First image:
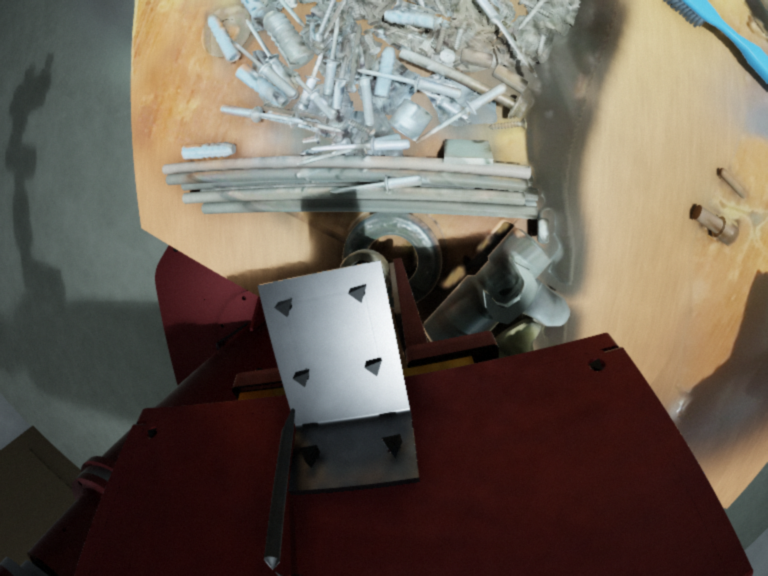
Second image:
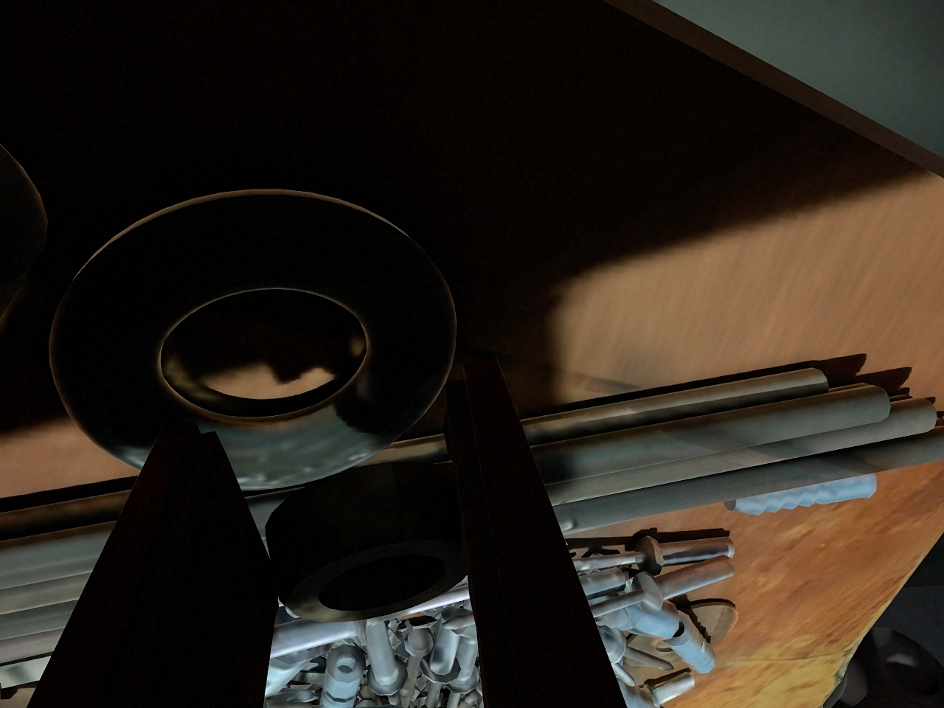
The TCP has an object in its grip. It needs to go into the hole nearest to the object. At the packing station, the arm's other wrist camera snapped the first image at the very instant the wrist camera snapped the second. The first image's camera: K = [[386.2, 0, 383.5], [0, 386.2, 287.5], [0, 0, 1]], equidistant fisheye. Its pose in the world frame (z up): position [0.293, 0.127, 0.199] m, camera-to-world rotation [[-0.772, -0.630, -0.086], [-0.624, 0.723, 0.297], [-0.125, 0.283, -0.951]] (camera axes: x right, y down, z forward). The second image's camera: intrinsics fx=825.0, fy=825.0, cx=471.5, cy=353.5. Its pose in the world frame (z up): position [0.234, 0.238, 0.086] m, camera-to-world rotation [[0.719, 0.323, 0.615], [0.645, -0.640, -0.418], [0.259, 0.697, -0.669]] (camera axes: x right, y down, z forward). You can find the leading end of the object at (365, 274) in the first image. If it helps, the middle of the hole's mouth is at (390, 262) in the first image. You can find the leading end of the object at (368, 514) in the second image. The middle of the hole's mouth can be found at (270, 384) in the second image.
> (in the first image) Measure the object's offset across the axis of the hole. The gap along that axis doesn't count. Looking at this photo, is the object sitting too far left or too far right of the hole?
It's sitting too far left.
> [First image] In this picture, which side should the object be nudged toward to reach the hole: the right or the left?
It should be nudged toward the right.
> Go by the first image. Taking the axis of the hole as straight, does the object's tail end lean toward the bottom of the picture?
No
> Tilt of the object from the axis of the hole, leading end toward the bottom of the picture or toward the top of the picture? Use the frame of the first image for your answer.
Down
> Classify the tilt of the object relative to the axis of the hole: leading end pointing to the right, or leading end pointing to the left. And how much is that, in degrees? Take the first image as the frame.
Right, 1 degree
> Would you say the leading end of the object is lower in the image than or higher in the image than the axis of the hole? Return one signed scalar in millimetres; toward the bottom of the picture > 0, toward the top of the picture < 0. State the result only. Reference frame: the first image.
+1
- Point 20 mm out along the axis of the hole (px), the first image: (385, 272)
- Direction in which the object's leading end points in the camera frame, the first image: [0.14, -0.14, 0.98]
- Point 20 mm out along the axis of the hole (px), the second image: (287, 512)
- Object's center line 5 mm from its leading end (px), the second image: (377, 555)
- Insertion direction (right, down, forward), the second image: [-0.26, -0.70, 0.67]
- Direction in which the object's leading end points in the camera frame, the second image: [-0.26, -0.79, 0.55]
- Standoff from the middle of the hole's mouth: 23 mm
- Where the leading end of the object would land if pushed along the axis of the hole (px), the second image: (338, 371)
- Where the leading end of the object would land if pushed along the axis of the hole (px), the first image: (373, 263)
